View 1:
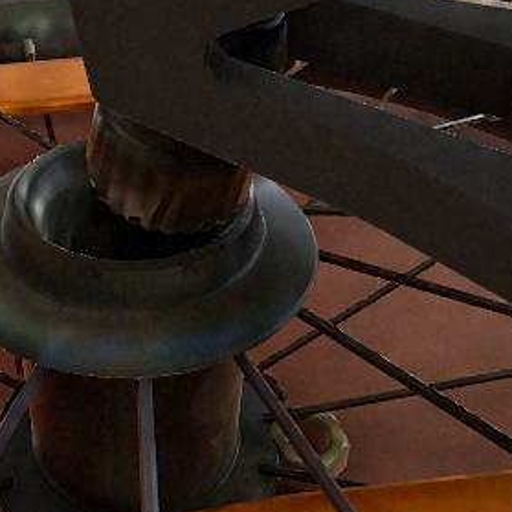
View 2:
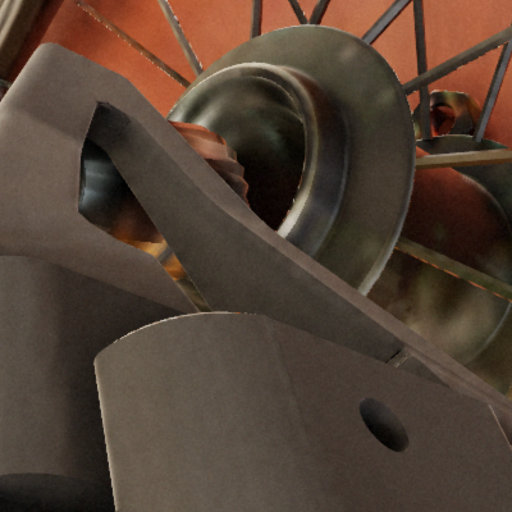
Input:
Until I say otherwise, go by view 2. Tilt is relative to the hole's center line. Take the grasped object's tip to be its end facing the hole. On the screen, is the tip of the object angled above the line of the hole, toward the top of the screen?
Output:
Yes
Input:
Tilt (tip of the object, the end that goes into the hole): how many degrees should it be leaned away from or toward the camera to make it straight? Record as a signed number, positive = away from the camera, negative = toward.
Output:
-7°
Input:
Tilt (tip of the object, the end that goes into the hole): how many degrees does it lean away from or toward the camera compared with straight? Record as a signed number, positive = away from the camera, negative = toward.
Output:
7°
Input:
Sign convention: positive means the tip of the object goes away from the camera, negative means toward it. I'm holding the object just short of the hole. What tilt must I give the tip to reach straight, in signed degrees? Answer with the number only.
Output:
-7
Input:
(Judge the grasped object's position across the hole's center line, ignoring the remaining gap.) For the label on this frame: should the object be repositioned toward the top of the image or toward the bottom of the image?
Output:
Top
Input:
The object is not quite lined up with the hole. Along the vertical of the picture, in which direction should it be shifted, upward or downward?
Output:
Upward
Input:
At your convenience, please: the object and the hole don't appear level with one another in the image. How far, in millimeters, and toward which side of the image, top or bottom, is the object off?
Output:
Toward the bottom, 5.8 mm
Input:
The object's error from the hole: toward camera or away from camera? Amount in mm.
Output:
Toward camera, 3.5 mm.
